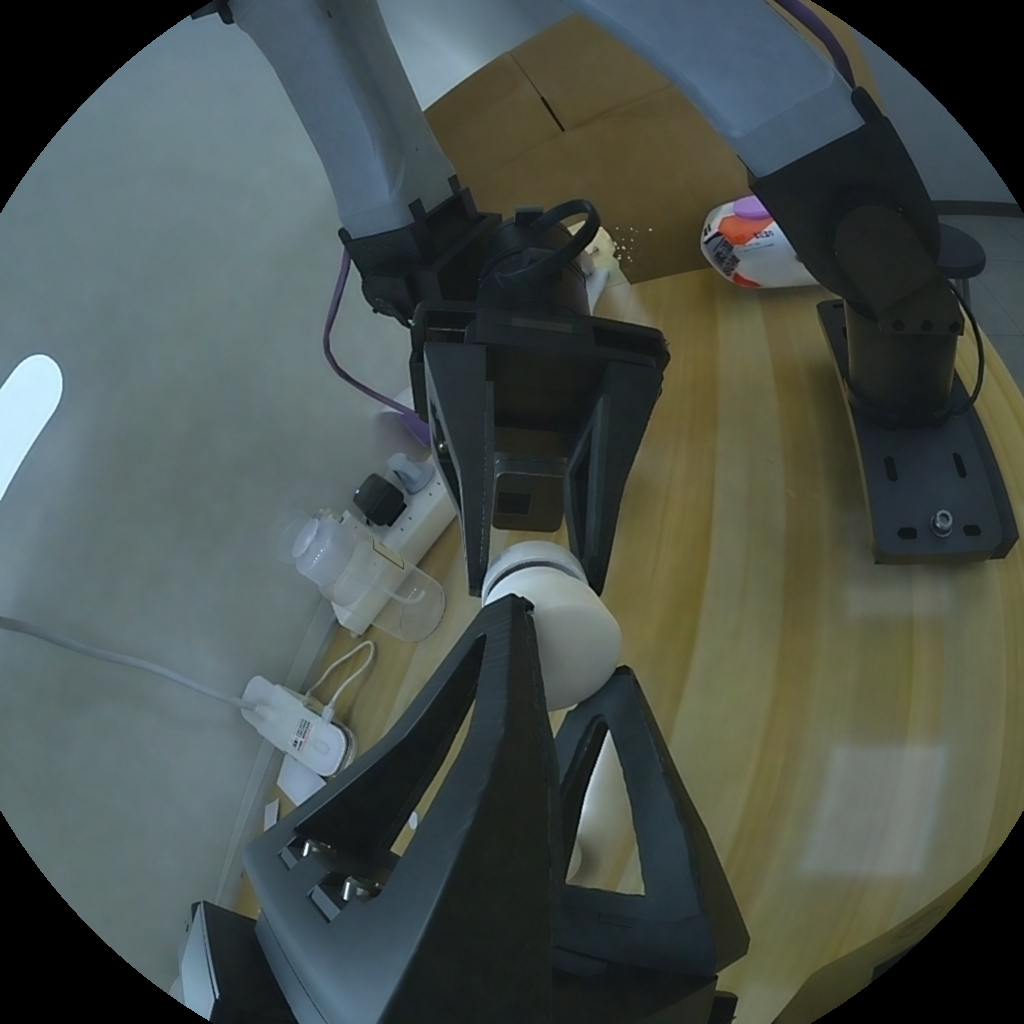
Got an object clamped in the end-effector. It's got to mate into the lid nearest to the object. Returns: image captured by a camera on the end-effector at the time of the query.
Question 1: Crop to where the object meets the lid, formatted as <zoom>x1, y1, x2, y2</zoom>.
<zoom>430, 450, 690, 710</zoom>
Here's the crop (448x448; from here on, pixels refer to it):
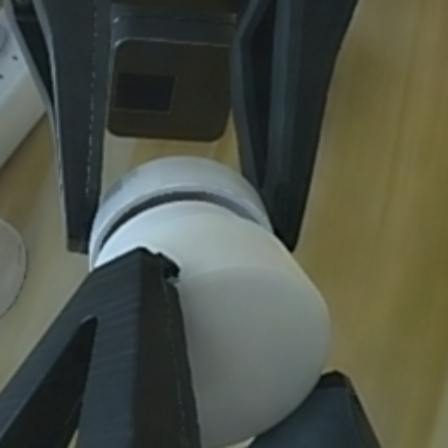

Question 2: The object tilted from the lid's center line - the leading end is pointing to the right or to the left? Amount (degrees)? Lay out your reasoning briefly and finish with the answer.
Leading end at (178, 279)
20 mm back along its center line: (213, 353)
If it were straight, that would be at (189, 363)
The difference has a component of 24.9 px to the right
At about 7.1 px/mm, that's 24.9 / 7.1 = 3.5 mm
Its back end leans asin(3.5 / 20) = 10° that way, so its leading end points to the left
So: Left, 10°

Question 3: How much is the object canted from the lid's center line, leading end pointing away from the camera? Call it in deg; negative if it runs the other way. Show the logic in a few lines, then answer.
If it were straight, the object would be seen about 38° from end-on
It's seen about 36° from end-on
Its back end leans 38 - 36 = 2° nearer to the camera, so its leading end points further from the camera
So: +2

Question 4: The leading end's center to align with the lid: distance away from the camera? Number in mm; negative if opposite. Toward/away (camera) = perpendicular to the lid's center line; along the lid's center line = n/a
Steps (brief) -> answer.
Leading end at (178, 279), lid at (184, 265)
Gap along the axis ≈ 8.8 mm
Pushed straight in, it lands at (174, 249)
Its miss has a component of 17.6 px nearer to the camera
Scale that way ≈ 4.57 px/mm
Offset = 17.6 / 4.57 = 3.9 mm
So: +3.9

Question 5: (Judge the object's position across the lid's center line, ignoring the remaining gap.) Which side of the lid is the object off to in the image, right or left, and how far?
Left, 1.2 mm

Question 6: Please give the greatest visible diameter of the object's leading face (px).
175 px

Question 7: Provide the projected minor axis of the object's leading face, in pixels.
141 px

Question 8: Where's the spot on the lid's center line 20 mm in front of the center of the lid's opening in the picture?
(195, 340)

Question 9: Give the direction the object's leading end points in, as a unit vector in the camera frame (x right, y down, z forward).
[-0.20, -0.31, 0.93]
